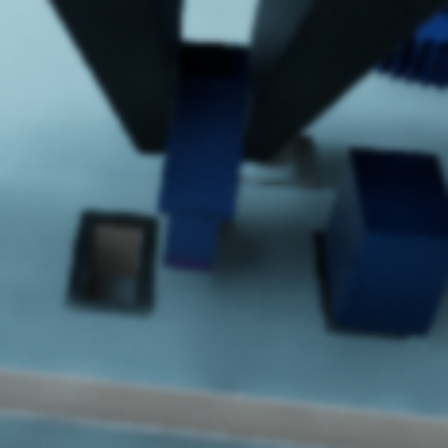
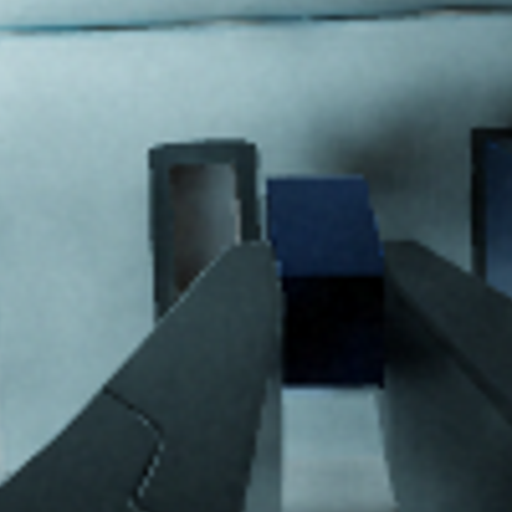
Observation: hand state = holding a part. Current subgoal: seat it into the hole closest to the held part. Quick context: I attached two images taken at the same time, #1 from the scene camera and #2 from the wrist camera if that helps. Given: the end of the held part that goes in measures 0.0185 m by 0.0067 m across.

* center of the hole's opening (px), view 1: (114, 259)
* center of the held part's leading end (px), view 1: (190, 230)
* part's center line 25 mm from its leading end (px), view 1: (213, 66)
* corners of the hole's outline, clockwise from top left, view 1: (95, 219), (143, 223), (136, 304), (83, 298)
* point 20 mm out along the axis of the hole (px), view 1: (126, 140)
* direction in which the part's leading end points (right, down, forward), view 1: [0.00, 0.74, 0.67]
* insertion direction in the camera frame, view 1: [-0.02, 0.74, 0.67]
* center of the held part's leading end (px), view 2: (305, 260)
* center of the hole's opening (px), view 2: (207, 250)
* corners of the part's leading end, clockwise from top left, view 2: (273, 174), (336, 173), (336, 345), (274, 346)
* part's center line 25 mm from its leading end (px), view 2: (332, 329)
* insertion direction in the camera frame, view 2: [-0.01, -0.10, 0.99]
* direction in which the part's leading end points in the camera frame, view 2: [0.01, -0.10, 1.00]
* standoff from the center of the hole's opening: 7 mm
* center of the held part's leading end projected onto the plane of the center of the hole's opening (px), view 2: (298, 247)
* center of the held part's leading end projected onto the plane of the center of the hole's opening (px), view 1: (184, 267)

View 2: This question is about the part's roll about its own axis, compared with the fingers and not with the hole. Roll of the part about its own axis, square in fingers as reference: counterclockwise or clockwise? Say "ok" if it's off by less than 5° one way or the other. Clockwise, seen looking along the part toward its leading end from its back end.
ok

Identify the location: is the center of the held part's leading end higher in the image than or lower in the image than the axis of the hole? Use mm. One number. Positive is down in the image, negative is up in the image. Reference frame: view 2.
0

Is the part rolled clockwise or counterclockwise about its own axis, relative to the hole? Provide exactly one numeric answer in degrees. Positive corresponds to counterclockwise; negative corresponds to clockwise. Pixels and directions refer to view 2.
-2
